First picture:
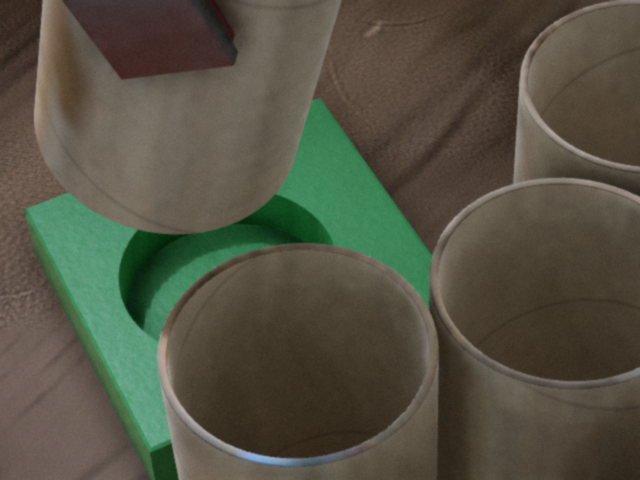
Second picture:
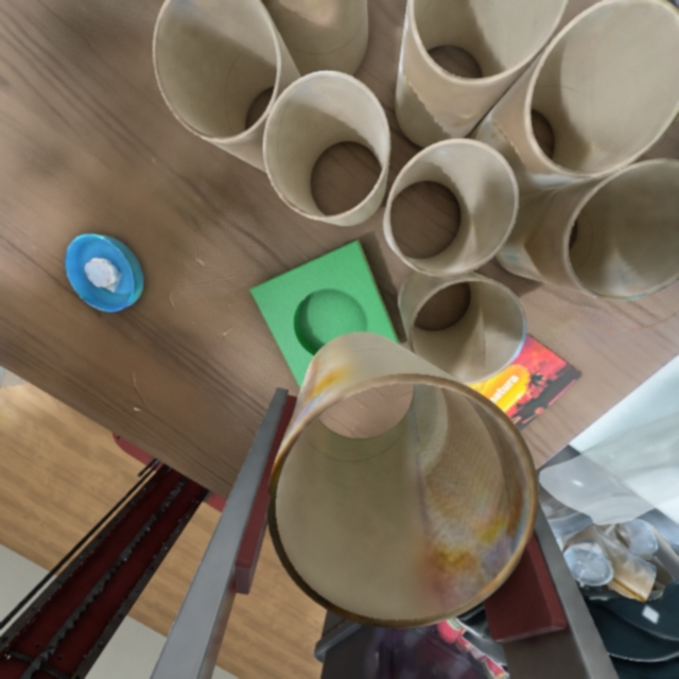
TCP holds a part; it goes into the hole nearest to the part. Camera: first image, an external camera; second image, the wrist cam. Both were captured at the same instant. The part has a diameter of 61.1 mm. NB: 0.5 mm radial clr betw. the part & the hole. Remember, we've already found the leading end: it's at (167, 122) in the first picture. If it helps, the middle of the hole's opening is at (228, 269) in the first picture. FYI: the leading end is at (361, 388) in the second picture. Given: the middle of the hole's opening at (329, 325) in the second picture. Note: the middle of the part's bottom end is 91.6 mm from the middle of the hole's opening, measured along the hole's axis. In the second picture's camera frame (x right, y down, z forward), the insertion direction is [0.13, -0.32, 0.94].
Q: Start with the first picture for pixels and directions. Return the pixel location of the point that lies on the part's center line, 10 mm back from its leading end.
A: (172, 96)
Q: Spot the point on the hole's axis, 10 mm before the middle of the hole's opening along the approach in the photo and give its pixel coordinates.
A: (225, 246)
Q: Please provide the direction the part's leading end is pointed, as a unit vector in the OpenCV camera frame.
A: [-0.18, 0.53, 0.83]
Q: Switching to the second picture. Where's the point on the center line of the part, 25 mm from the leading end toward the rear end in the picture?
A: (366, 403)
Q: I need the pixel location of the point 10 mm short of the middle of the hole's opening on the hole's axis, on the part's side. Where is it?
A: (327, 329)
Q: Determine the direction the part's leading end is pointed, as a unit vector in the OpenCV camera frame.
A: [-0.03, -0.12, 0.99]
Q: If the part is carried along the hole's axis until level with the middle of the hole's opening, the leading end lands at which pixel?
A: (367, 335)
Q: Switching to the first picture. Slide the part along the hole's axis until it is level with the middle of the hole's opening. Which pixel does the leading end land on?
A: (203, 359)
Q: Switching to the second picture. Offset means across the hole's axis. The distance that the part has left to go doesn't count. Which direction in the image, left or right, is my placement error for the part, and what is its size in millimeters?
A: Right, 32.1 mm
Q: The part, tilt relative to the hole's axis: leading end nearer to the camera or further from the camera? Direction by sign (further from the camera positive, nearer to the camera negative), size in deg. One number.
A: 14
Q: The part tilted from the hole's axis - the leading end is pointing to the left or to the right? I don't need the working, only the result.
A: Left
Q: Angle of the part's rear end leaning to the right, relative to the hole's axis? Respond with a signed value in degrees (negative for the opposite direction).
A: 5
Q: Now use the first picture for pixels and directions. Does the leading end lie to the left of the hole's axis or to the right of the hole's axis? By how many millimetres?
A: 10.1 mm left
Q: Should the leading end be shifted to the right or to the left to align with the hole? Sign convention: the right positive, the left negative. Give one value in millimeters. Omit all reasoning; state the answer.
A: 10.1
